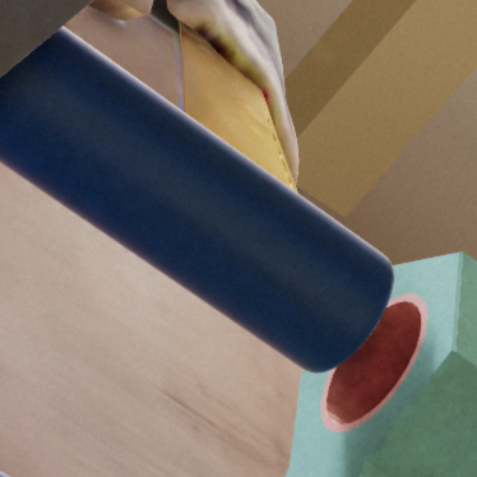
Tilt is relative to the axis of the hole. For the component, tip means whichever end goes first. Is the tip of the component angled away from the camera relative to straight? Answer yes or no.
yes

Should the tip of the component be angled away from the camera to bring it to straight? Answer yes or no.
no

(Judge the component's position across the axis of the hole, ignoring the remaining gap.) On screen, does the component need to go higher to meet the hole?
No

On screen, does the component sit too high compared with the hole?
Yes
